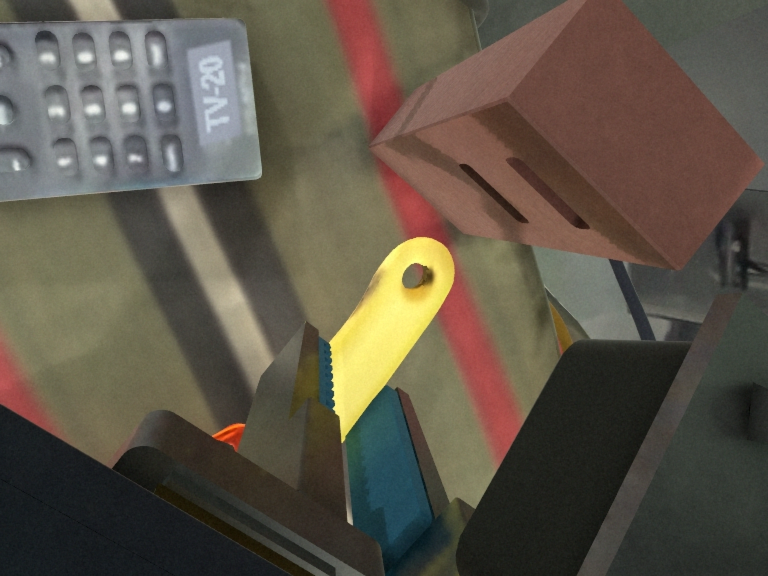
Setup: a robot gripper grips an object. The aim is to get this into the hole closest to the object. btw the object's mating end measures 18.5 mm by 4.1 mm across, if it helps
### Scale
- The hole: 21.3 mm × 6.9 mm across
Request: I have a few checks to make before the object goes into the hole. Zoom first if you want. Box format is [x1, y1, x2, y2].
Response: [240, 120, 610, 490]
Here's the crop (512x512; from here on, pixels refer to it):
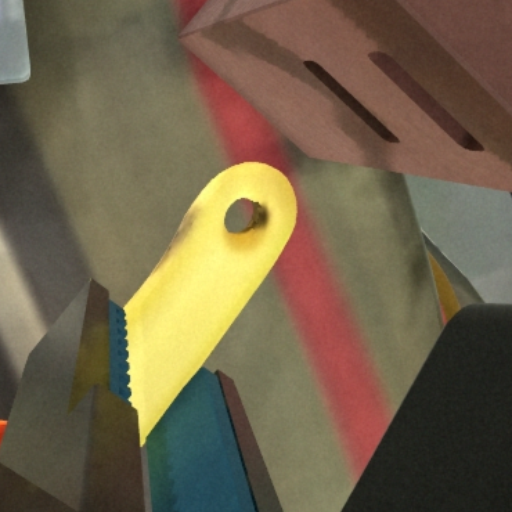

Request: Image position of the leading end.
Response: (278, 171)

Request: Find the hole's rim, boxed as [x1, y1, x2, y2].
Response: [304, 60, 398, 143]

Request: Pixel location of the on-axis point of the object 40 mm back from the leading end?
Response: (140, 368)

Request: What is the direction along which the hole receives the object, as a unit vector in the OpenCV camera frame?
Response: [0.63, -0.78, 0.03]

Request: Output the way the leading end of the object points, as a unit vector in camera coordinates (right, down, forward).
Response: [0.57, -0.82, 0.03]

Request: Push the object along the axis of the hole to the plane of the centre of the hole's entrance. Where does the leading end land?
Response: (342, 92)

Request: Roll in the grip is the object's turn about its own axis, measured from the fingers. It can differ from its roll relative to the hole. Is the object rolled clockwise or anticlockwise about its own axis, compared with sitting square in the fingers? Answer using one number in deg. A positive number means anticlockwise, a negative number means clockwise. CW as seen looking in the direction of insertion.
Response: -16.5

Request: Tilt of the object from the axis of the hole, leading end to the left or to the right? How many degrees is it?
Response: Left, 3.9°

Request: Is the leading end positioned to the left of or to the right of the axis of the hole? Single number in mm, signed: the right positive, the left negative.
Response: -2

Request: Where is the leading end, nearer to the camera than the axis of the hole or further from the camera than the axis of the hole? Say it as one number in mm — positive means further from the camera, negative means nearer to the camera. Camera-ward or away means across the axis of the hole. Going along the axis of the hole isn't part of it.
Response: -2

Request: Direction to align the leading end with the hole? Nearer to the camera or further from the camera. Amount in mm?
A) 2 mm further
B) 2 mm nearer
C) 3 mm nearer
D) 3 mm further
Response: A

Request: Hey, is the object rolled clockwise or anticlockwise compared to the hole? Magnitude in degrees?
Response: Clockwise, 15.7°
